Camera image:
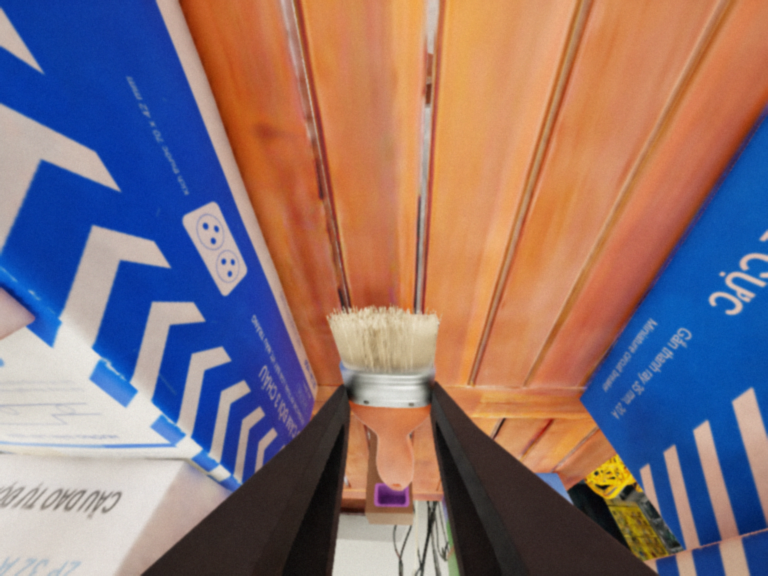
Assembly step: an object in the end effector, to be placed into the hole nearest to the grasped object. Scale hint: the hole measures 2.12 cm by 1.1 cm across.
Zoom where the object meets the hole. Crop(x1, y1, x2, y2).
crop(380, 430, 480, 530)
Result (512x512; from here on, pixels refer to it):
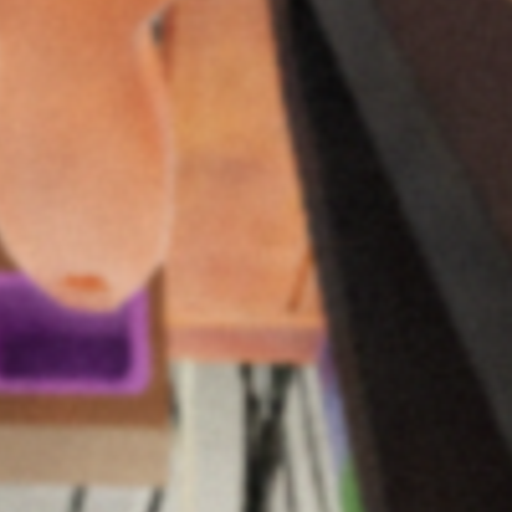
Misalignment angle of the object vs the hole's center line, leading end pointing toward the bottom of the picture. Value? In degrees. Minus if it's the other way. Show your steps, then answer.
Leading end at x=89, y=279
50 mm back along its center line: x=76, y=134
If it were straight, that would be at x=76, y=137
The difference has a component of 3.0 px toward the top of the picture
At about 10.21 px/mm, that's 3.0 / 10.21 = 0.3 mm
Its back end leans asin(0.3 / 50) = 0° that way
=> 0
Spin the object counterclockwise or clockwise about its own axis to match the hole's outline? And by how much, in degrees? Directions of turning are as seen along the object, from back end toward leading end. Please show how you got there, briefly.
Across its leading end, its midline runs from x=61, y=277 to x=117, y=281
Matched to the hole, that would run from x=61, y=278 to x=117, y=279
So it's rolled about 3° clockwise
=> Counterclockwise, 3 degrees
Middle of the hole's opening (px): x=59, y=331
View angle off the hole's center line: 13 degrees
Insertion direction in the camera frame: [0.06, 0.81, 0.58]
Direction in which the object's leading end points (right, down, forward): [0.06, 0.81, 0.58]
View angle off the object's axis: 15 degrees
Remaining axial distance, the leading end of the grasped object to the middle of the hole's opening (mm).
Hard to tell from nearly end-on: about 14 to 39 mm. A look from the side would settle it.
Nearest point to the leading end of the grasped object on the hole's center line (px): x=52, y=281
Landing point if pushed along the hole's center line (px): x=94, y=329
